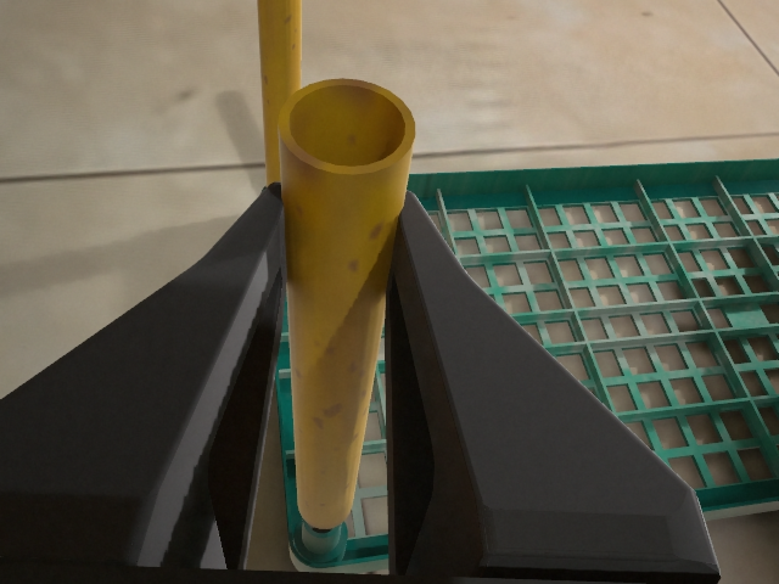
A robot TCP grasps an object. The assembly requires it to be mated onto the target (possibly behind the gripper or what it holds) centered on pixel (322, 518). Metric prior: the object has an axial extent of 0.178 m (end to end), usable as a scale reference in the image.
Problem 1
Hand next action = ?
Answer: Shift the object 4.6 mm away from the camera. Then slide it straight on.

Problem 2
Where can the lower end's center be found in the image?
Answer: (325, 501)

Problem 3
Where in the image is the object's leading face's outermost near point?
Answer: (322, 529)

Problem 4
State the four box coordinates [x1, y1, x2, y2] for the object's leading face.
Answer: [297, 474, 352, 529]

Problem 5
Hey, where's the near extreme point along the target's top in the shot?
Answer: (320, 538)

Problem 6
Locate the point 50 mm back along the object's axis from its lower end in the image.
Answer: (328, 450)

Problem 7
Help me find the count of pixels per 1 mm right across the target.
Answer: 2.5

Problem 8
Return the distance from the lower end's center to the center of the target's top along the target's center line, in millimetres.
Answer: 34.7 mm

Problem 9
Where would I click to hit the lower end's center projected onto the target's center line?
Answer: (325, 488)

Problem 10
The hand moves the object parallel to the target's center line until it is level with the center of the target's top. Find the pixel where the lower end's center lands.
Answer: (322, 530)
